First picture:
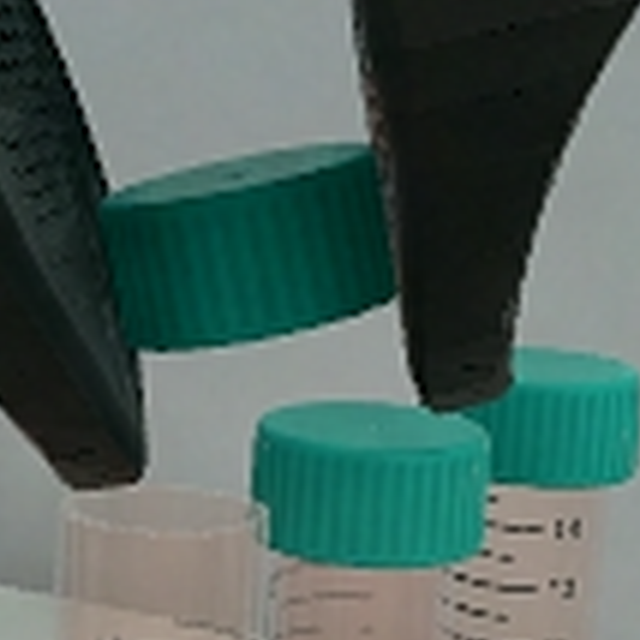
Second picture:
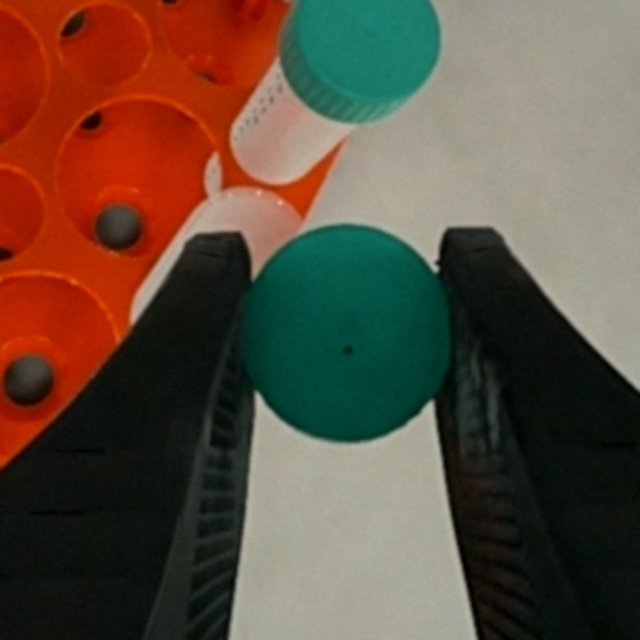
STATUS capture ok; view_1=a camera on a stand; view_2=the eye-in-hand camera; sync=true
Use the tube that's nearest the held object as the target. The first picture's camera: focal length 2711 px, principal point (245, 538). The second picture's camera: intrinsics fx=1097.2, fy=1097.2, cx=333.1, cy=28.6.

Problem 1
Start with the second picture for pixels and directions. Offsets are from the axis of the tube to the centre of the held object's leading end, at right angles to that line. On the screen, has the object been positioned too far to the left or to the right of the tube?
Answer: It has been positioned too far to the right.
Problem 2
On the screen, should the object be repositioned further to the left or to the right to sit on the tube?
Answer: It should be repositioned further to the left.
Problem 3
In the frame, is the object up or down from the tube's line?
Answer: It's down from the line in the frame.
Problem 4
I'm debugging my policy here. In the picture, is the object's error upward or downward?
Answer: Downward
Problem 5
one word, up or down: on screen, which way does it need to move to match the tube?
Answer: up
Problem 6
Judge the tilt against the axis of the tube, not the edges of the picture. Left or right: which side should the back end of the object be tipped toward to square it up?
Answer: Right
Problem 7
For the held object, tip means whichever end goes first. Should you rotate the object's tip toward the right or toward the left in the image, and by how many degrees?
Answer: Toward the left, 14°
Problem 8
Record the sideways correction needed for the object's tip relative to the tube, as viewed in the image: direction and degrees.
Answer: Left, 14°
